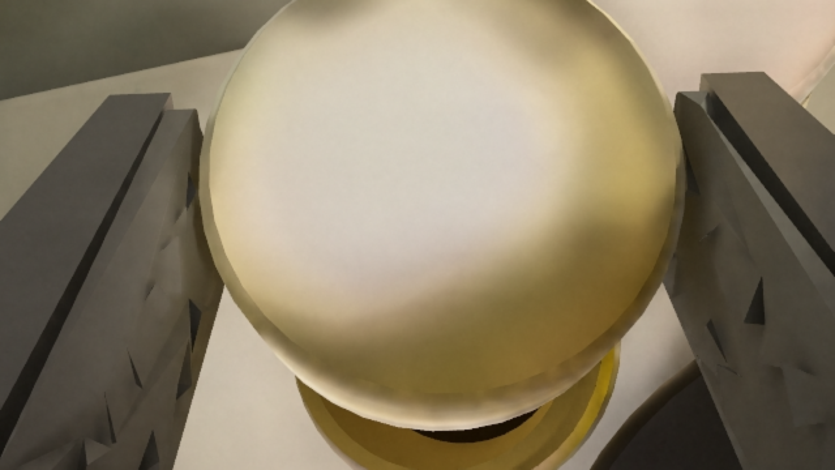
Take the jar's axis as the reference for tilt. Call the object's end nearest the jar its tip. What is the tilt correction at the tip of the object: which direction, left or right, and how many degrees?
Right, 8°
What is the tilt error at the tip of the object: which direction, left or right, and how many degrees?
Left, 8°
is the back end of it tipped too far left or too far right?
right
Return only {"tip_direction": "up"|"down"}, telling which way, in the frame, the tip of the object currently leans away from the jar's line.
{"tip_direction": "down"}
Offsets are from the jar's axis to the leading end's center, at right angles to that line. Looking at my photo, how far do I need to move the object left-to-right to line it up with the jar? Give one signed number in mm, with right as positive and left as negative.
-1.7 mm
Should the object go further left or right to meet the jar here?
left
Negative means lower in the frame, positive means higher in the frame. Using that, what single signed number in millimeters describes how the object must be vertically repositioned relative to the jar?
-8.7 mm
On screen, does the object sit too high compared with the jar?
Yes
